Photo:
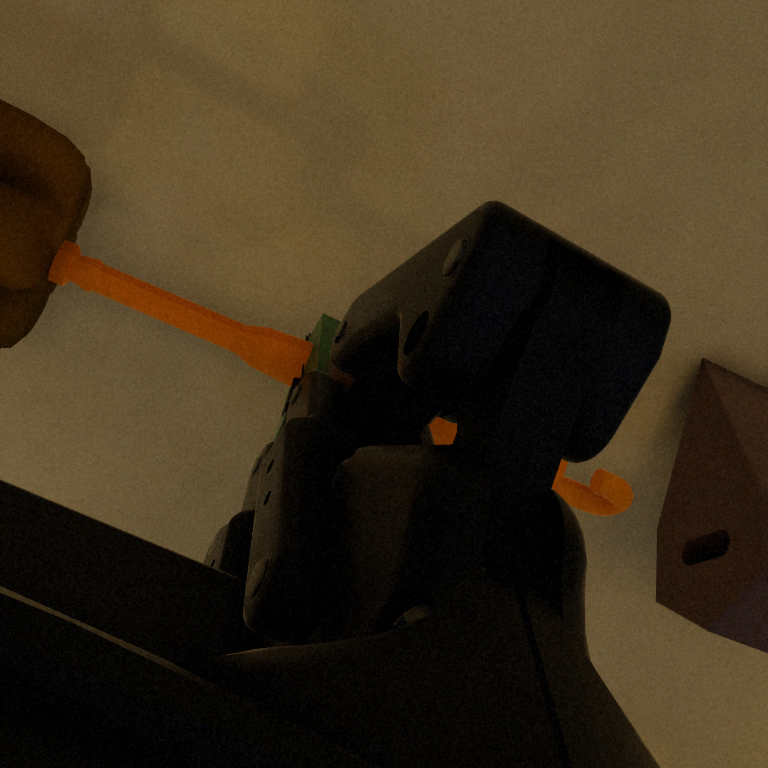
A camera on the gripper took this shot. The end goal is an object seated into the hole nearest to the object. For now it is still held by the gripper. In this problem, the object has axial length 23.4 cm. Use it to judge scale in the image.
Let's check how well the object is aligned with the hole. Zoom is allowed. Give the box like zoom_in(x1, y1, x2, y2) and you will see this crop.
zoom_in(498, 350, 768, 620)
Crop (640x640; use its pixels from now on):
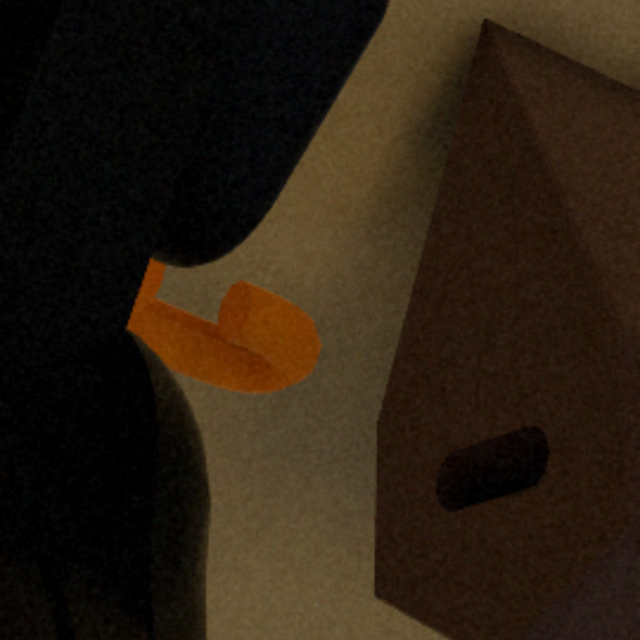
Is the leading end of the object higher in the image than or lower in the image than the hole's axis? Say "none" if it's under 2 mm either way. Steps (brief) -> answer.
Leading end at x=301, y=368, hole at x=490, y=469
Gap along the axis ≈ 27.1 mm
Pushed straight in, it lands at x=490, y=444
Its miss has a component of 23.3 px up in the image
Scale that way ≈ 8.61 px/mm
Offset = 23.3 / 8.61 = 2.7 mm
=> higher
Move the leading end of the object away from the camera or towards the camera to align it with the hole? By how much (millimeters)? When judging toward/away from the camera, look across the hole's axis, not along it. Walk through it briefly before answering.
Leading end at x=301, y=368, hole at x=490, y=469
Gap along the axis ≈ 27.1 mm
Pushed straight in, it lands at x=490, y=444
Its miss has a component of 9.0 px away from the camera
Scale that way ≈ 5.99 px/mm
Offset = 9.0 / 5.99 = 1.5 mm
=> towards, 1.5 mm
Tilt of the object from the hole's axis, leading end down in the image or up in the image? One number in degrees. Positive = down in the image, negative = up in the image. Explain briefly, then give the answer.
Leading end at x=301, y=368
10 mm back along its center line: x=230, y=337
If it were straight, that would be at x=228, y=338
The difference has a component of 1.9 px up in the image
At about 8.97 px/mm, that's 1.9 / 8.97 = 0.2 mm
Its tail end leans asin(0.2 / 10) = 1° that way, so its leading end points down in the image
=> 1
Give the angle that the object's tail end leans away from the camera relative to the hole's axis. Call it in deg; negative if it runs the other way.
-1
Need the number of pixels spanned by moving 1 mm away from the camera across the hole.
6.0
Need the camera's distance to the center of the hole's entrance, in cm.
23.7 cm
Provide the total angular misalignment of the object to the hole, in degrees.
2°
